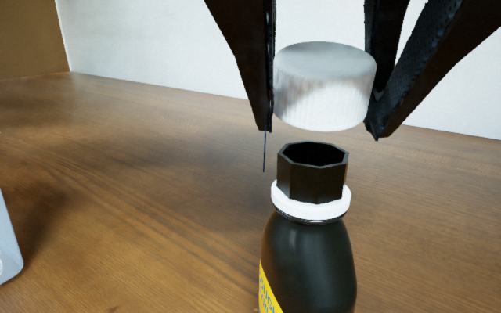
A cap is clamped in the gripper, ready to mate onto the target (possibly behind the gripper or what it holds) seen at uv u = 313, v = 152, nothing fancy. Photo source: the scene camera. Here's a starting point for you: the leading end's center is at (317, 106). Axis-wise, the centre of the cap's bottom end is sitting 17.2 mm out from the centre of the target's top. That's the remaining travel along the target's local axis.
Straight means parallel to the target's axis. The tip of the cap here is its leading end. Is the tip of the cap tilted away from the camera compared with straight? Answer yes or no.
yes

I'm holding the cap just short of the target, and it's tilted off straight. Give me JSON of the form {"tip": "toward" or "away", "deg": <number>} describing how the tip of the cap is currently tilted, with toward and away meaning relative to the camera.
{"tip": "away", "deg": 14}

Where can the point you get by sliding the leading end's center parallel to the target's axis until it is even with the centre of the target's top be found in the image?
(313, 154)

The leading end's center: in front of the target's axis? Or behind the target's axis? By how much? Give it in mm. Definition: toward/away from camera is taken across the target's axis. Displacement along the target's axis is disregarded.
in front, 1.7 mm

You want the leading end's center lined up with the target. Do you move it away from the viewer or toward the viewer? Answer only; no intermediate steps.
away

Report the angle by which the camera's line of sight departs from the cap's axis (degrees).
62°

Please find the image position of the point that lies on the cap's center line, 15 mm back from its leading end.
(323, 61)

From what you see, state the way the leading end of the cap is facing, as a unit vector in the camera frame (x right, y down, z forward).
[0.00, 0.79, 0.62]

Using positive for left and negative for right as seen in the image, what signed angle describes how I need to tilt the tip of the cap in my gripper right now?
-3°

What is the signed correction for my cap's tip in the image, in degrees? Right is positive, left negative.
3°

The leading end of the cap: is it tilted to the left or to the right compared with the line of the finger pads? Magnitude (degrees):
left, 2°

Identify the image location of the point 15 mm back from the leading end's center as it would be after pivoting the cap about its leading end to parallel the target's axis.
(321, 58)

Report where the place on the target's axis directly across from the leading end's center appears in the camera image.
(317, 105)

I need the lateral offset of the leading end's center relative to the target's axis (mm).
1.7 mm
